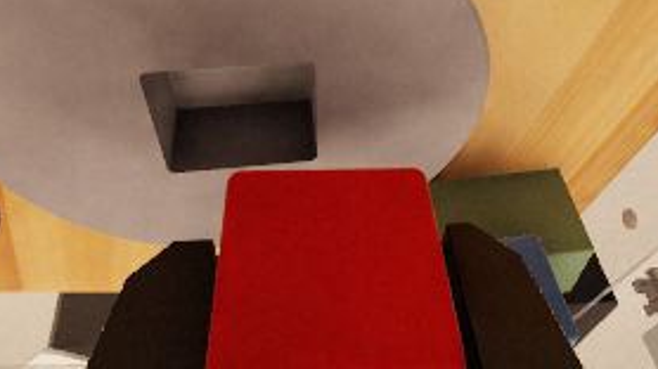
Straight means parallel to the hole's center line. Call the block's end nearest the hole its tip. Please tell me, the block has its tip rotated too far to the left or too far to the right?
Too far to the right.
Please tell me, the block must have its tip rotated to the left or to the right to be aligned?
To the left.
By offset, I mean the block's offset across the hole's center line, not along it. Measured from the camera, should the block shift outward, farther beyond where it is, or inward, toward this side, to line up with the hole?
Outward
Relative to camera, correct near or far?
Far
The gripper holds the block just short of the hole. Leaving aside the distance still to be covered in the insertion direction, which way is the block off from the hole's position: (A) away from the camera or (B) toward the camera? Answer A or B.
B
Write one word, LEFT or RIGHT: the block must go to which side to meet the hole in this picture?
LEFT
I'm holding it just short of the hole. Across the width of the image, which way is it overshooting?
To the right.
